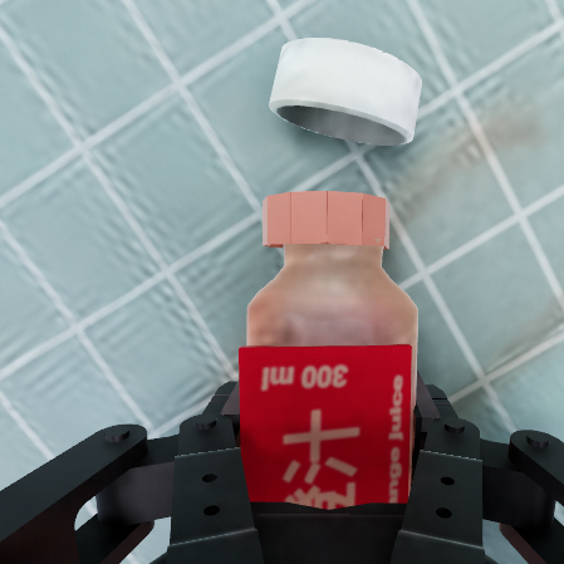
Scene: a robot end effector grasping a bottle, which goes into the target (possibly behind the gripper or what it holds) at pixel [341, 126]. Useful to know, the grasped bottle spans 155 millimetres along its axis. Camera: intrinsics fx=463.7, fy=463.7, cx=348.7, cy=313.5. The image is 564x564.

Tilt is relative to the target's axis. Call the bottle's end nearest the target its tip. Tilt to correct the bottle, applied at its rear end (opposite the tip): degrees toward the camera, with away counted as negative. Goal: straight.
-6°
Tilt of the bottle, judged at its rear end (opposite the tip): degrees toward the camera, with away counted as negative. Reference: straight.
6°
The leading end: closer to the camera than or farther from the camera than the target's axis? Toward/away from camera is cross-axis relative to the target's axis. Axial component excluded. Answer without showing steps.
Closer
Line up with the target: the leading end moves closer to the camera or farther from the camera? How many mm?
Farther, 5.0 mm
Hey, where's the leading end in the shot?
(326,201)
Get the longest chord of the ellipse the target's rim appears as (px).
130 px
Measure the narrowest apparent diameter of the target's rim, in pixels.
26 px
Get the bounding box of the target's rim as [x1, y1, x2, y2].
[277, 105, 404, 144]
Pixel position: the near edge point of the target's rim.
(344,111)
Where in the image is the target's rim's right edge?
(404,141)
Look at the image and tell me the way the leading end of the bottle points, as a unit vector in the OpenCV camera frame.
[0.02, -1.00, -0.09]
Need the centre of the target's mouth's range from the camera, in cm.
14.5 cm
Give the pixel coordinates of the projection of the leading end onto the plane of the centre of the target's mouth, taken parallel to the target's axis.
(341,123)
